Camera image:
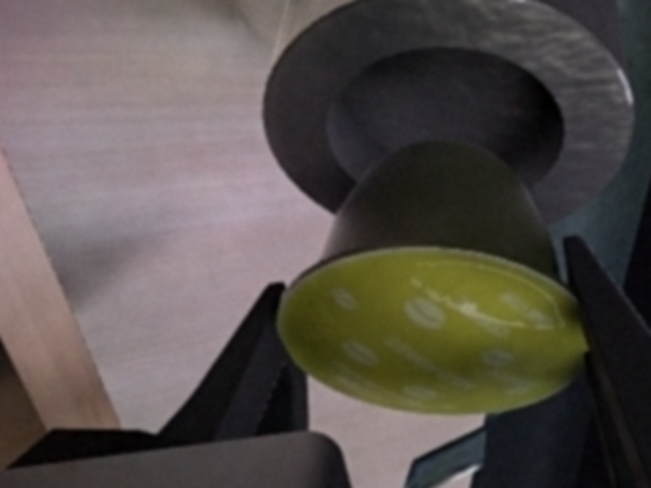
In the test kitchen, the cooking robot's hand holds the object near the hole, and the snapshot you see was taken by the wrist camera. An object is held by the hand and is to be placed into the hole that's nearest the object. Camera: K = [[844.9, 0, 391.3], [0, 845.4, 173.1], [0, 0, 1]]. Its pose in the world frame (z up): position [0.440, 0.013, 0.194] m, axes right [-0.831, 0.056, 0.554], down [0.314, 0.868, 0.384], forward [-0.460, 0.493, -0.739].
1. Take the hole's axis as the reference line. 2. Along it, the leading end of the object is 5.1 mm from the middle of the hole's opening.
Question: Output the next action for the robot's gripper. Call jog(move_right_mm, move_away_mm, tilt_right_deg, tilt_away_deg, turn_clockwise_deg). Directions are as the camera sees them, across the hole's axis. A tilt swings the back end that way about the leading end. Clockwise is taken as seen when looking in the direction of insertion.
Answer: jog(0.0, -8.7, 1, 1, 0)
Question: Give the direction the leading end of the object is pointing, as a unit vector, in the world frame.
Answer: [-0.61, -0.32, -0.73]
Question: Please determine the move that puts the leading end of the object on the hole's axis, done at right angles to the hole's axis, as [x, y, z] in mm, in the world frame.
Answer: [1.4, -8.2, 2.6]
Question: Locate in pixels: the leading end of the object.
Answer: (442, 186)
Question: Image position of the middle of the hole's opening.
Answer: (444, 137)
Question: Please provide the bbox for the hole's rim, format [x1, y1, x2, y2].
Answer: [326, 47, 564, 210]
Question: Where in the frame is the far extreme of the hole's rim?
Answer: (441, 211)
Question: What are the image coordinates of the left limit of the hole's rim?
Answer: (327, 132)
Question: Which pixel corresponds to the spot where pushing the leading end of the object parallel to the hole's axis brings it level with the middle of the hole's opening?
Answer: (443, 167)
